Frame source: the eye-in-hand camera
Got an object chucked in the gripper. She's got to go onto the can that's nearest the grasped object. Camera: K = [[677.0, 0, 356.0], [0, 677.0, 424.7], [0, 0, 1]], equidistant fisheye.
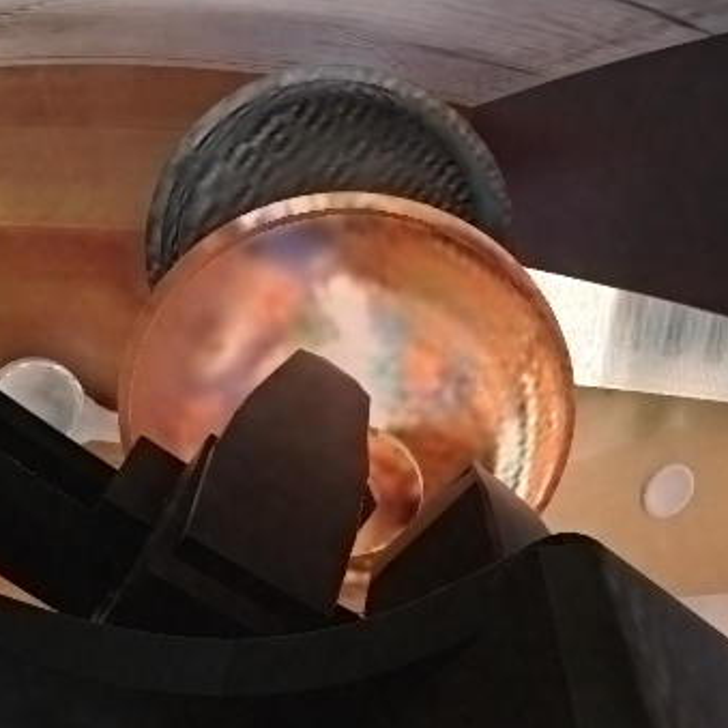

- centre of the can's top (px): [334, 252]
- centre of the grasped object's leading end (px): [347, 430]
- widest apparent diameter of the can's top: 374 px
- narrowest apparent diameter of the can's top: 364 px
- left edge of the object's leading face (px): [120, 431]
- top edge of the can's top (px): [333, 61]
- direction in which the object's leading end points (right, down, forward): [-0.03, -0.40, 0.91]
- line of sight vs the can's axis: 7°

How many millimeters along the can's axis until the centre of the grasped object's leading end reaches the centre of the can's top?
Can't tell exactly when looking along the axis: about 3 to 16 mm. A side view would help.
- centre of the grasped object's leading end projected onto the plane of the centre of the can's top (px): [344, 419]

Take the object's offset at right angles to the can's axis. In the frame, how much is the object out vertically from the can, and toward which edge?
31.1 mm, toward the bottom edge

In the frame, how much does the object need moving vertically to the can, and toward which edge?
31.1 mm, toward the top edge

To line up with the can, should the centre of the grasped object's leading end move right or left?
left

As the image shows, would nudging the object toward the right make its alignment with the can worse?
Yes

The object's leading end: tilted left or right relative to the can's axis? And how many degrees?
right, 5°

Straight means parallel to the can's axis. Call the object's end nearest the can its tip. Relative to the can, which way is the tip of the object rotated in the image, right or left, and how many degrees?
Right, 5 degrees
